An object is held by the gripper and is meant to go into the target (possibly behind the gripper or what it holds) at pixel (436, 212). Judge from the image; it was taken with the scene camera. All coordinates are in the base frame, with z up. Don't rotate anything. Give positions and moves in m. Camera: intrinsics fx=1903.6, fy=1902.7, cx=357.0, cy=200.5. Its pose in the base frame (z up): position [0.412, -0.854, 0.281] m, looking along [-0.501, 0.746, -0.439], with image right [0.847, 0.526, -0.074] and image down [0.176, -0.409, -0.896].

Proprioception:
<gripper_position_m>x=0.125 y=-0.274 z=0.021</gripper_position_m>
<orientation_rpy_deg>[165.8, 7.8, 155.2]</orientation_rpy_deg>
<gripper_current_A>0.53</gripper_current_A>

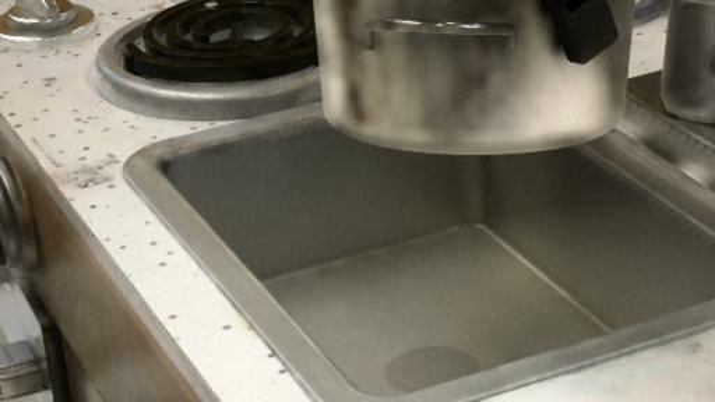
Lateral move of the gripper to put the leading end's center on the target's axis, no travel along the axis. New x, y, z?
x=0.123 y=-0.303 z=0.021
